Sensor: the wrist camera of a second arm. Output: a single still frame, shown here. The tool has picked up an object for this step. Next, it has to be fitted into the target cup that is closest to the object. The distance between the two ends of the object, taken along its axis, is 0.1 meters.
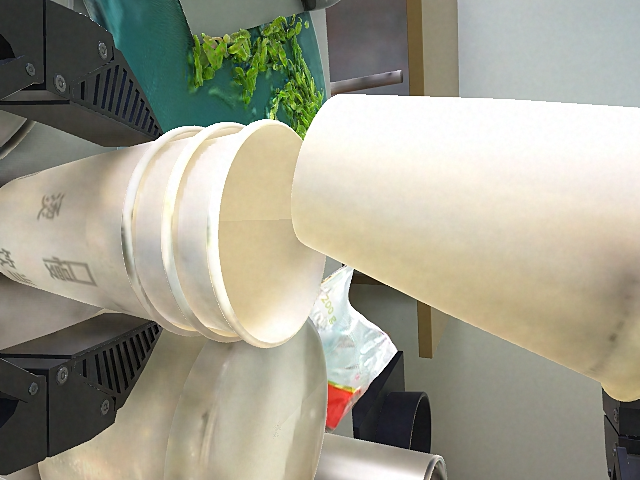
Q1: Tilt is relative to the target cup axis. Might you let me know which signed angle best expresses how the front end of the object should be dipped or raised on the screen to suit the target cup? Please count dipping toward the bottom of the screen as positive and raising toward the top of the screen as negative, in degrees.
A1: +16.0°
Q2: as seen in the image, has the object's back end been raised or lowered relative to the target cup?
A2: it's been lowered.
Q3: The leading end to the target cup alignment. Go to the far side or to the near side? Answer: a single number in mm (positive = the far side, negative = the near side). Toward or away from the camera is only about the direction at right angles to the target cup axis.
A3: -2.7
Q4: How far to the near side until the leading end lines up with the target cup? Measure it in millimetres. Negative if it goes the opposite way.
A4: 2.7
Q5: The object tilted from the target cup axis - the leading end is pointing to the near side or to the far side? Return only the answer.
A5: Near side
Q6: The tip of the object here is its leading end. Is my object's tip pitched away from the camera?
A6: No.
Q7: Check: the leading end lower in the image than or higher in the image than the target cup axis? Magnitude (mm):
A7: Higher, 21.1 mm
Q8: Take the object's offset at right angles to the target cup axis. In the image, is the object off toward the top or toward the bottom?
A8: Top
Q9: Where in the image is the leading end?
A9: (327, 172)
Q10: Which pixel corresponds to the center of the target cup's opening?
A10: (282, 234)
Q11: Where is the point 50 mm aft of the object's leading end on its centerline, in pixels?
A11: (475, 209)
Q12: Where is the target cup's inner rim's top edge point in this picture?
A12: (279, 126)
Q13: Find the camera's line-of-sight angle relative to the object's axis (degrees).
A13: 68.3°
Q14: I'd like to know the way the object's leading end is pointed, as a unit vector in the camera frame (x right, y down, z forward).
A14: [-0.90, -0.28, 0.35]
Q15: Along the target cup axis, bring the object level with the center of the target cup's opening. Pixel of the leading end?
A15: (284, 174)
